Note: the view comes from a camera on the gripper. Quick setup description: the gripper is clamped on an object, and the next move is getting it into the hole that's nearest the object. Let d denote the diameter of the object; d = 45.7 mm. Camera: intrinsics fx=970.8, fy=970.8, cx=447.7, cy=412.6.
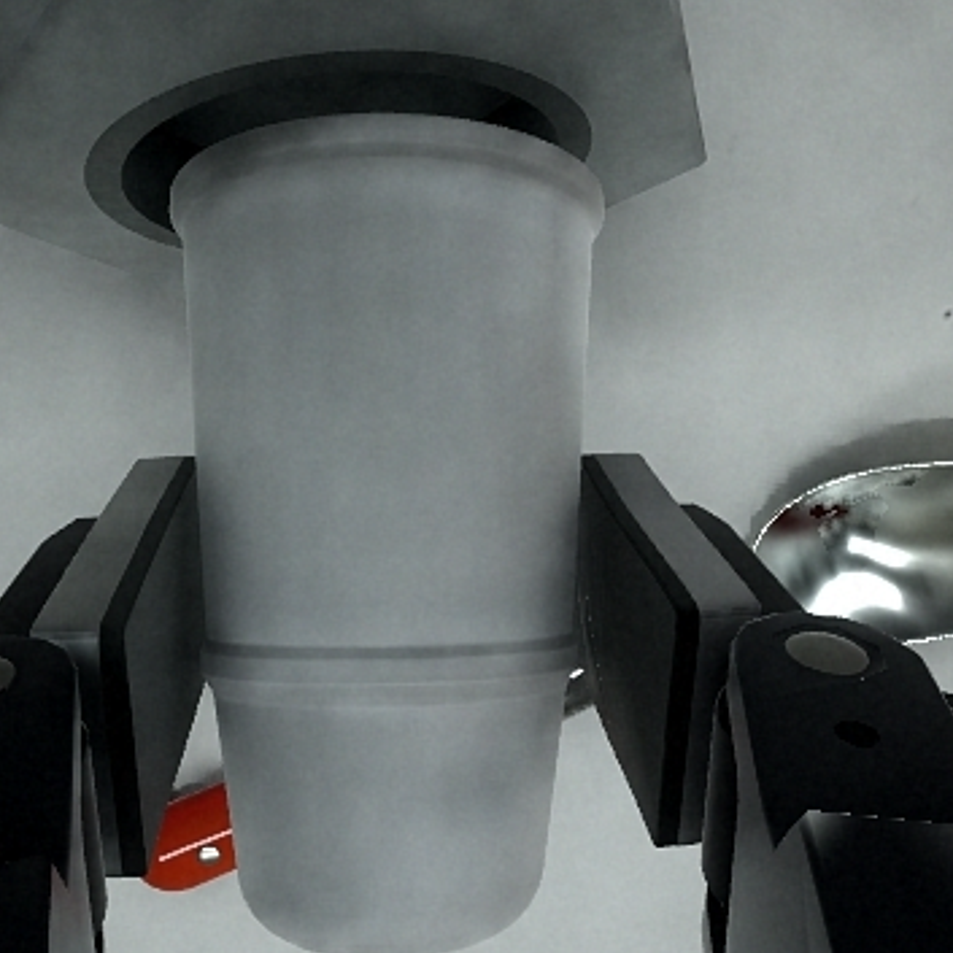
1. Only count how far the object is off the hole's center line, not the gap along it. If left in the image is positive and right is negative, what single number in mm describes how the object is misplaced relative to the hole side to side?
-4 mm
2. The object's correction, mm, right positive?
-4 mm
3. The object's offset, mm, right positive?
4 mm
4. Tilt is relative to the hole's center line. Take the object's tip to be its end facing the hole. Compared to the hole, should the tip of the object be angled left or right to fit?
Left.
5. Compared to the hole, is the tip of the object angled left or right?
Right.
